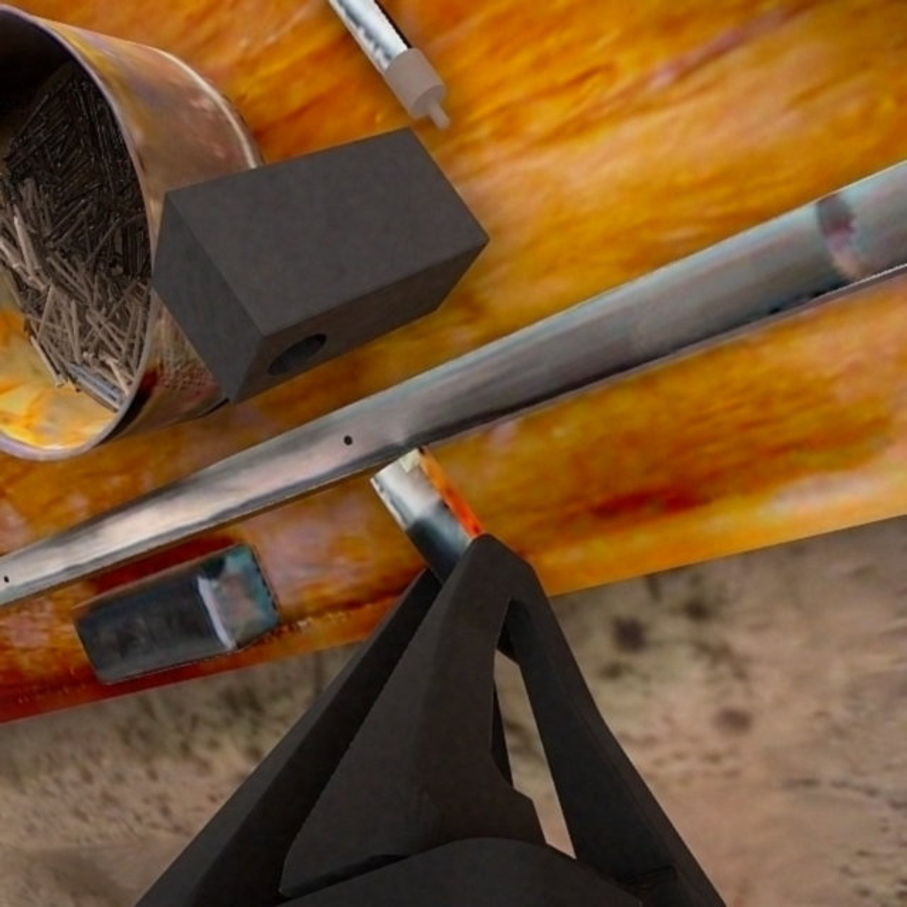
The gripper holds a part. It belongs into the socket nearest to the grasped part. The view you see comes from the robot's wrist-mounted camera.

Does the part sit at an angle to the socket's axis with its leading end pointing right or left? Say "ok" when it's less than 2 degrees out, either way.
ok
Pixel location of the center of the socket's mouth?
[297, 354]
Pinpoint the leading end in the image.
[396, 462]
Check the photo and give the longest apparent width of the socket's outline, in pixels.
69
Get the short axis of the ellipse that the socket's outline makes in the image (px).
20
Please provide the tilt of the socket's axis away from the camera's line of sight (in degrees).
73
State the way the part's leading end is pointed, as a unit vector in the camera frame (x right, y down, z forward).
[-0.57, -0.82, 0.08]
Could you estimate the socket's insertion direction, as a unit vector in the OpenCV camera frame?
[-0.57, -0.82, 0.07]
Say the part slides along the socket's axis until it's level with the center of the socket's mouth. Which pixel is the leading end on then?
[313, 342]
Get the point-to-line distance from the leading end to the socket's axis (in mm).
4
